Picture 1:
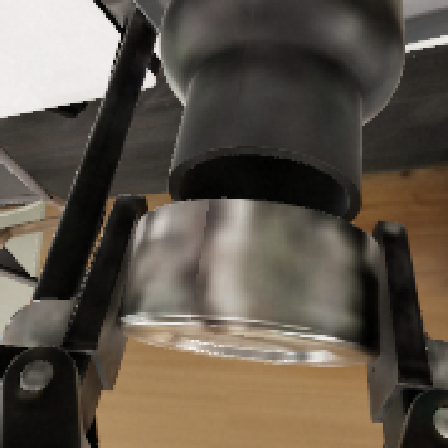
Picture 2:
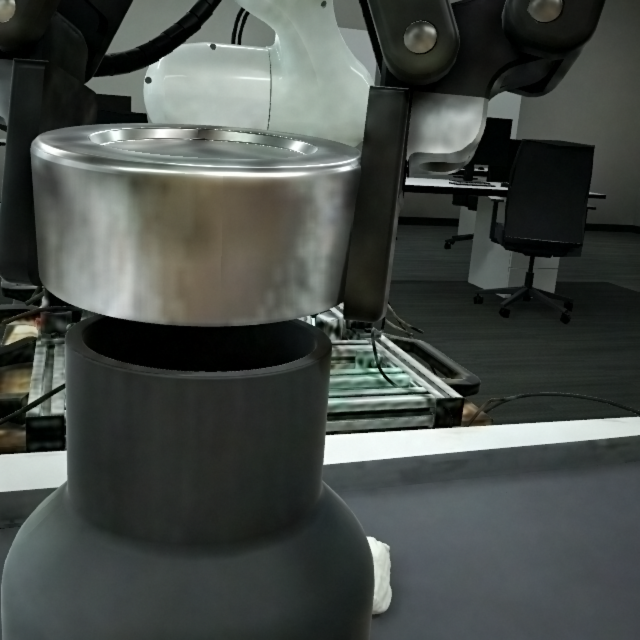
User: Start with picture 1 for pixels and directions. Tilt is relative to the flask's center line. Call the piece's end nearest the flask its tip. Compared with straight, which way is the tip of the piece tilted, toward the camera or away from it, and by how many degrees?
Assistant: Toward the camera, 6°
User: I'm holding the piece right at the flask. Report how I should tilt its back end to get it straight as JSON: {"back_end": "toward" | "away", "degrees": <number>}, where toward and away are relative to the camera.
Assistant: {"back_end": "toward", "degrees": 6}
